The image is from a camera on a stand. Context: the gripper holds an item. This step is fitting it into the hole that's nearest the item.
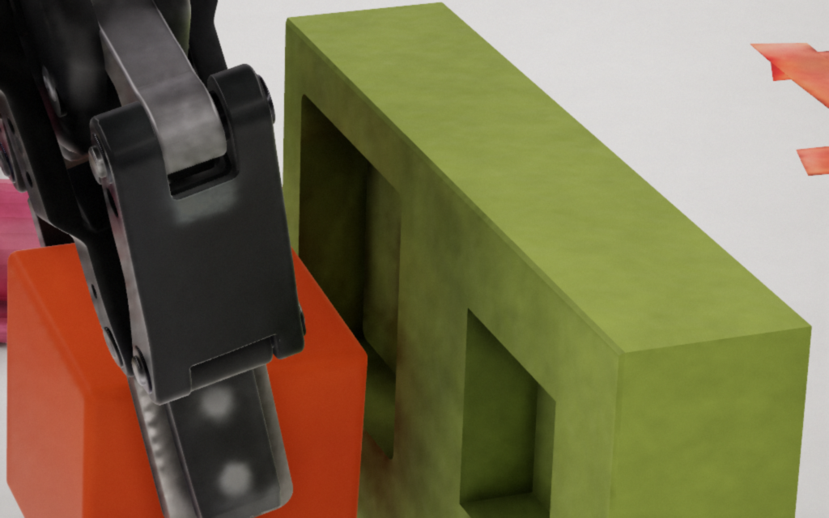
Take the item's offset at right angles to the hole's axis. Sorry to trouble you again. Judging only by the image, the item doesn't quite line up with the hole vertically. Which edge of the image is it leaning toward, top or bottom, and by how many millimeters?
Bottom, 21.7 mm
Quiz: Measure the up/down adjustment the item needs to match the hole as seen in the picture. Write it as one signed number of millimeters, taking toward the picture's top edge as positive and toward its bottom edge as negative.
+21.7 mm
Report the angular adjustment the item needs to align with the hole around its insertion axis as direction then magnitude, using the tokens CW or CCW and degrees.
CCW 6
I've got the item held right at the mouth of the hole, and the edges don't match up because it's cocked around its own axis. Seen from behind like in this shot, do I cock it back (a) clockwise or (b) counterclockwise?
b
